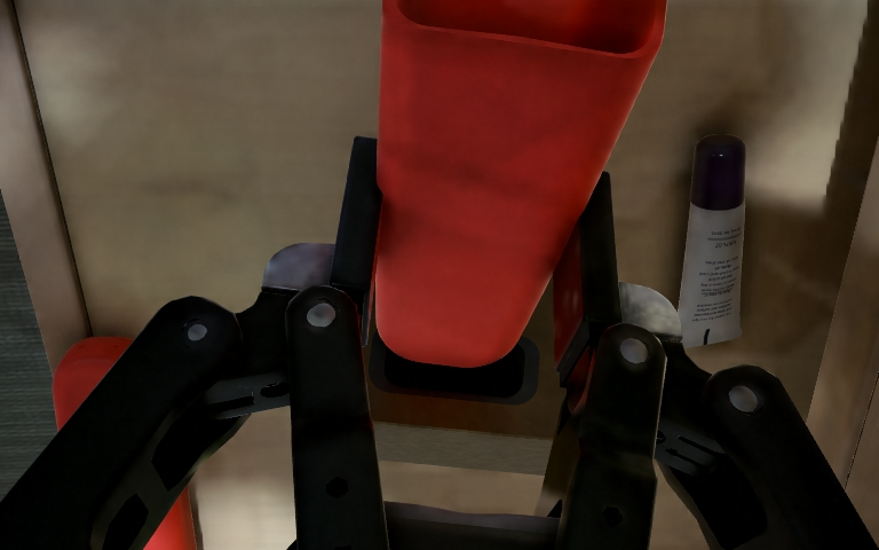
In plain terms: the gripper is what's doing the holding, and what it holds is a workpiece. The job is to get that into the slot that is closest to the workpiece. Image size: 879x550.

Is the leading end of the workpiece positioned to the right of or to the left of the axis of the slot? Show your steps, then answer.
Leading end at [442, 343], slot at [455, 362]
Gap along the axis ≈ 4.7 mm
Pushed straight in, it lands at [440, 352]
Its miss has a component of 17.3 px to the left
Scale that way ≈ 3.64 px/mm
Offset = 17.3 / 3.64 = 4.8 mm
So: left
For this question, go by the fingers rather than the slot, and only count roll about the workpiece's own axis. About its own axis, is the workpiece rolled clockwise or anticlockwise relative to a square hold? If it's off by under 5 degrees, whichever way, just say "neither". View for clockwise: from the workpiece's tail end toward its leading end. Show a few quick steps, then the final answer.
Across its leading end, its midline runs from [403, 339] to [481, 348]
Square in the fingers, that would run from [403, 339] to [481, 348]
So it's rolled about 0°
So: neither
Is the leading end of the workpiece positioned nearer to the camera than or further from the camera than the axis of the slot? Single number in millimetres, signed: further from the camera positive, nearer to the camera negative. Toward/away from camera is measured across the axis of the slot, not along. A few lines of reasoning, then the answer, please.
Leading end at [442, 343], slot at [455, 362]
Gap along the axis ≈ 4.7 mm
Pushed straight in, it lands at [440, 352]
Its miss has a component of 6.6 px further from the camera
Scale that way ≈ 3.2 px/mm
Offset = 6.6 / 3.2 = 2.1 mm
So: 2.1
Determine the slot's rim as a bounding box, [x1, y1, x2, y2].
[384, 329, 524, 397]
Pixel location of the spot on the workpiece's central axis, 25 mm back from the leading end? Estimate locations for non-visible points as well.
[454, 293]
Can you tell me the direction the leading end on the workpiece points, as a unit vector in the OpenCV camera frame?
[-0.11, 0.56, 0.82]
